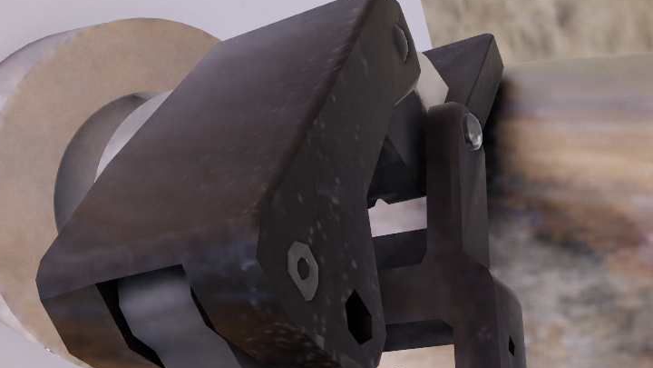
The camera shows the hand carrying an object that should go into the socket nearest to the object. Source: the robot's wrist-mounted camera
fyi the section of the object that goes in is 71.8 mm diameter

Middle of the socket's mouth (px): (153, 198)
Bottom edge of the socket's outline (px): (138, 304)
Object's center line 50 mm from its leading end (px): (285, 215)
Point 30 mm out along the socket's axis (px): (196, 204)
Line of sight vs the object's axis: 30°
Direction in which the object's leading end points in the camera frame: [-0.48, -0.06, 0.87]
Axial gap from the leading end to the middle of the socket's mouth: 34 mm
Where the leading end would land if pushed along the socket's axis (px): (144, 192)

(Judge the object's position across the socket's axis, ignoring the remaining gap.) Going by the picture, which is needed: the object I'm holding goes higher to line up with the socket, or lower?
lower

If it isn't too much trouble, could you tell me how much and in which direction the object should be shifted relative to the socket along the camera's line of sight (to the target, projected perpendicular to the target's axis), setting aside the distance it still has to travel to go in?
4 mm away from the camera

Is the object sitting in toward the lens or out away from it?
in

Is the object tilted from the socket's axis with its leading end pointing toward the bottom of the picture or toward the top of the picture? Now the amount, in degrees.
Up, 1°

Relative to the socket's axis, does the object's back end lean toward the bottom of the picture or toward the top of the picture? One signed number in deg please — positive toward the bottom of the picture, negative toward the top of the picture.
1

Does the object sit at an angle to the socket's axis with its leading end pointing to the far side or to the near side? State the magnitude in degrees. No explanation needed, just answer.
0°
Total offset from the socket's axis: 4 mm
